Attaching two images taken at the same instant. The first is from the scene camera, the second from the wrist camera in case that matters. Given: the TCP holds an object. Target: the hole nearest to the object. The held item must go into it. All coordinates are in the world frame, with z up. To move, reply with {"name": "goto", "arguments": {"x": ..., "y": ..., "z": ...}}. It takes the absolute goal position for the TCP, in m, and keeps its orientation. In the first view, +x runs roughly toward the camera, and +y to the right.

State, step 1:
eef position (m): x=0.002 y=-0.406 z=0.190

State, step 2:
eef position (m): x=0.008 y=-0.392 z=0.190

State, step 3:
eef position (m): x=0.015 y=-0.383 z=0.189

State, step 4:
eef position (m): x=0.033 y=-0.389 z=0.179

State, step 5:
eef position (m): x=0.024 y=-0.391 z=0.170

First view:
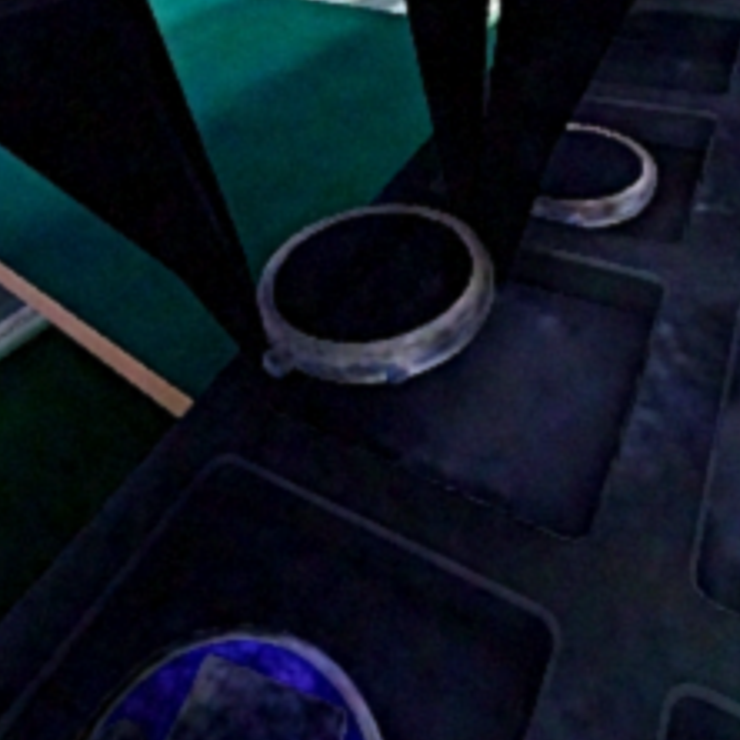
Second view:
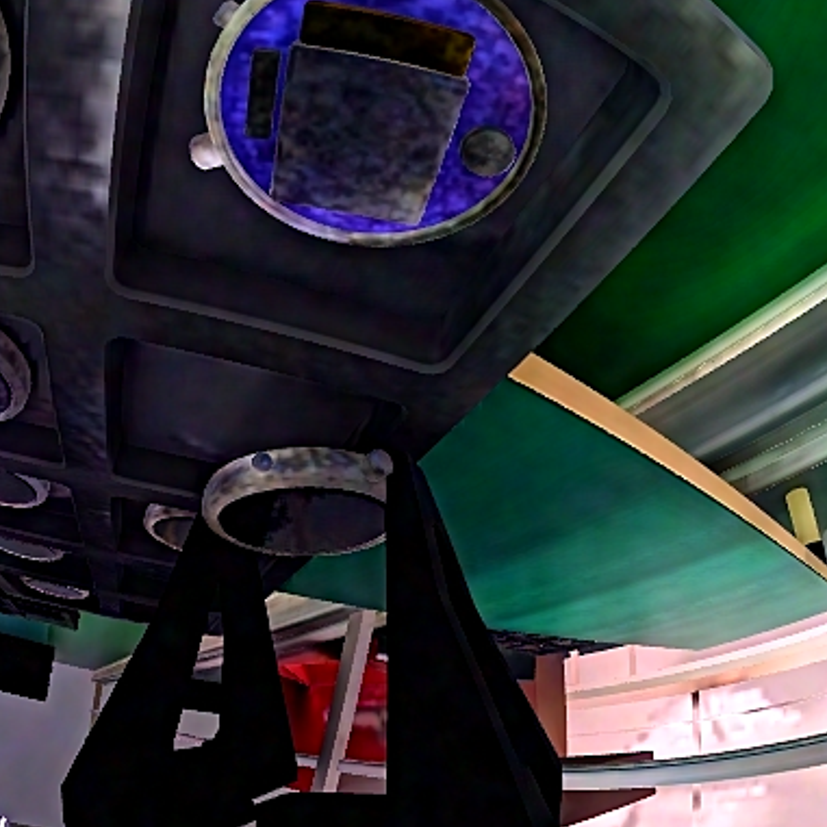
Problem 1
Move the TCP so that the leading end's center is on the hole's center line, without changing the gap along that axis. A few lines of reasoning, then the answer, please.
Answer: Now at x=0.024 y=-0.391 z=0.170
Move by x=0.003 y=0.019 z=0.000
x: 0.024 + 0.003 = 0.027
y: -0.391 + 0.019 = -0.372
z: 0.170 + 0.000 = 0.170
Answer: {"name": "goto", "arguments": {"x": 0.027, "y": -0.372, "z": 0.170}}

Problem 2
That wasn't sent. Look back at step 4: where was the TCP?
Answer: x=0.033 y=-0.389 z=0.179
